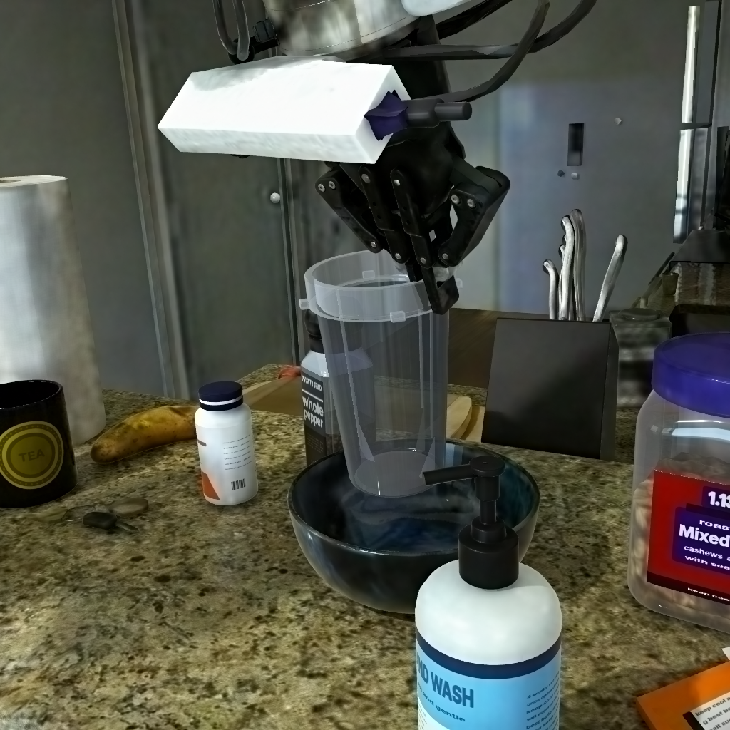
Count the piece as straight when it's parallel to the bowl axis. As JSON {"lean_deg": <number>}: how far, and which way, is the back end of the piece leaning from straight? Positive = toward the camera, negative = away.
{"lean_deg": 4.4}
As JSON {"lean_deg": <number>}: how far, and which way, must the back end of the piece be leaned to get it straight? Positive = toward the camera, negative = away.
{"lean_deg": -4.4}
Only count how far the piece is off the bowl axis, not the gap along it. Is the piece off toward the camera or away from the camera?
away from the camera
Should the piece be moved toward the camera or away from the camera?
toward the camera
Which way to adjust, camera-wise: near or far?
Near.
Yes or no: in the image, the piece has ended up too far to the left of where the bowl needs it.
Yes
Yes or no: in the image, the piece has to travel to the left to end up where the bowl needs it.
No
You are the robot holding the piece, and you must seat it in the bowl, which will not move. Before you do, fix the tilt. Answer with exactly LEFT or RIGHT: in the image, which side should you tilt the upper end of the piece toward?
RIGHT
